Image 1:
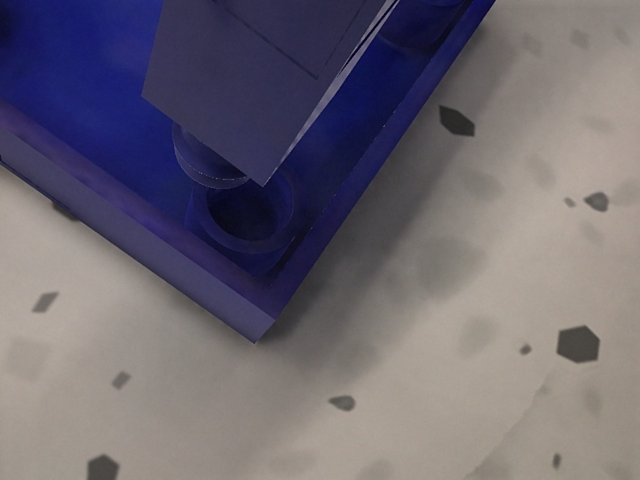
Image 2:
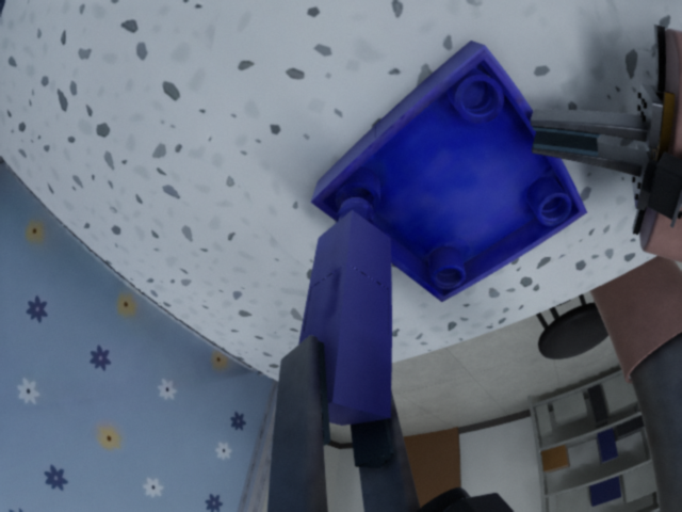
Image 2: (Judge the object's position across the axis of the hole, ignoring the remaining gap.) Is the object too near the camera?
Yes
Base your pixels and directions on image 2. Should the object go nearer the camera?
No
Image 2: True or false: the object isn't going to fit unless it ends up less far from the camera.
False
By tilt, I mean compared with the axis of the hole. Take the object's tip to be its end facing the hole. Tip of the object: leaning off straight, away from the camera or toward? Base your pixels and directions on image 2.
Toward
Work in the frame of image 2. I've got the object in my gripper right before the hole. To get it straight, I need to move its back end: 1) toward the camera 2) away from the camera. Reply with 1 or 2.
1
